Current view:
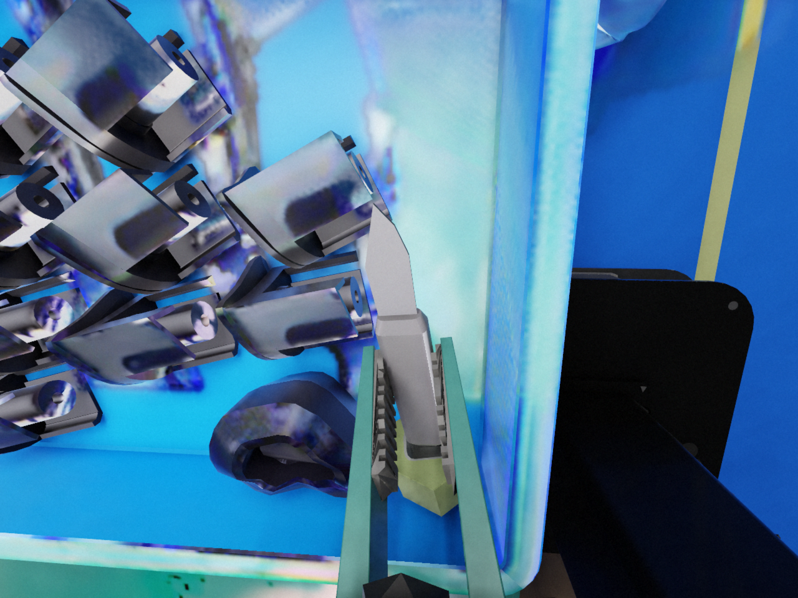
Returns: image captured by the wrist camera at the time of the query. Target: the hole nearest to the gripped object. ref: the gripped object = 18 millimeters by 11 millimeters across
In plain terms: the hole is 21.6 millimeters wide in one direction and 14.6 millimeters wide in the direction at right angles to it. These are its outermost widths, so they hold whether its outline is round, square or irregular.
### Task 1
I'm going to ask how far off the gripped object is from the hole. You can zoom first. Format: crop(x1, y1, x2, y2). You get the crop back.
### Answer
crop(380, 350, 530, 500)
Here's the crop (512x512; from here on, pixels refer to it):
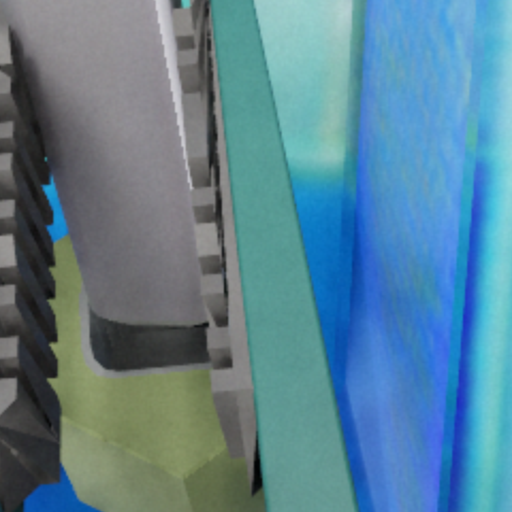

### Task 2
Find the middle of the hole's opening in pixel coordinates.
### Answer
[168, 312]

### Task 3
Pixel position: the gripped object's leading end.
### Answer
[162, 297]

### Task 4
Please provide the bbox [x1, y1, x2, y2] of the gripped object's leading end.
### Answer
[103, 267, 220, 330]

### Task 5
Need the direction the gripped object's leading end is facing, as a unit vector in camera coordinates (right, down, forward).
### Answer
[0.17, 0.77, 0.62]

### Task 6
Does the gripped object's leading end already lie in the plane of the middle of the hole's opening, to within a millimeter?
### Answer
No

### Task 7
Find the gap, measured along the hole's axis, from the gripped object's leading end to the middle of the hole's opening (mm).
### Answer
3.8 mm

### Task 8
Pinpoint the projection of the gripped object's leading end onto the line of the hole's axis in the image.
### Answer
[164, 299]

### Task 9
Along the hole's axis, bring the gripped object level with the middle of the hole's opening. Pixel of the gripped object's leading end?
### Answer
[165, 310]

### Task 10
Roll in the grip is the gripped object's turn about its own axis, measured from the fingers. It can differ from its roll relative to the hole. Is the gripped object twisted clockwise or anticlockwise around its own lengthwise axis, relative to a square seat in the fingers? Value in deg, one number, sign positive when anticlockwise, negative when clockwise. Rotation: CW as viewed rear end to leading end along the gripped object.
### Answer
-6

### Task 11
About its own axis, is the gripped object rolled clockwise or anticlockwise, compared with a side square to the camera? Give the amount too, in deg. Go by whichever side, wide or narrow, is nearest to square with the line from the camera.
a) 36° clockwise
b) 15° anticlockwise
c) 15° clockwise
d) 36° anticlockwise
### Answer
c

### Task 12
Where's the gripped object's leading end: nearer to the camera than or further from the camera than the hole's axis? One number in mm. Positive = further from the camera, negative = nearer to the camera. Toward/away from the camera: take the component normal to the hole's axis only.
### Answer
+0.4

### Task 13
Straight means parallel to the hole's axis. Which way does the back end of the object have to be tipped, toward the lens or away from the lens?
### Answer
Toward the lens

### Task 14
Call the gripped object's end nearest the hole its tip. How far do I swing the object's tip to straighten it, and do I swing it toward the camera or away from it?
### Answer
5°, away from the camera

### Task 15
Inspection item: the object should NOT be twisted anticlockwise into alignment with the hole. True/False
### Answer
False

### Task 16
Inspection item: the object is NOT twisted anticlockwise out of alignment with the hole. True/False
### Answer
True
